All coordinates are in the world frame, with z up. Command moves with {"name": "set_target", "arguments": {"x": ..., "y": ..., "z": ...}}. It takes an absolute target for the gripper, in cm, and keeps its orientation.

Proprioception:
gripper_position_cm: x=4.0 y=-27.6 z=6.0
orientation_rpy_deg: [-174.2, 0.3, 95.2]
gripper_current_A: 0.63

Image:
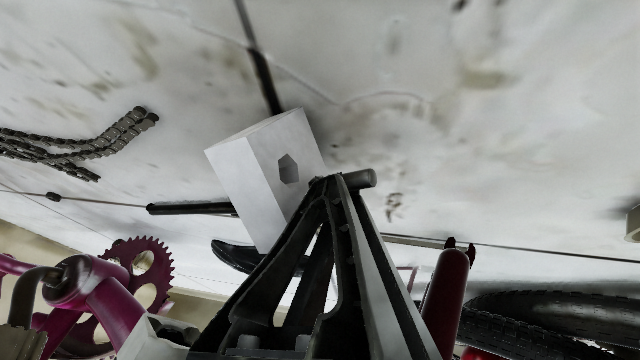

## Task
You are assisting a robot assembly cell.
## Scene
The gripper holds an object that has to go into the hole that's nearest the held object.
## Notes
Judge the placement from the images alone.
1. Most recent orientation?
[-174.2, 0.3, 95.2]

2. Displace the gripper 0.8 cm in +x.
{"name": "set_target", "arguments": {"x": 4.8, "y": -27.6, "z": 6.0}}
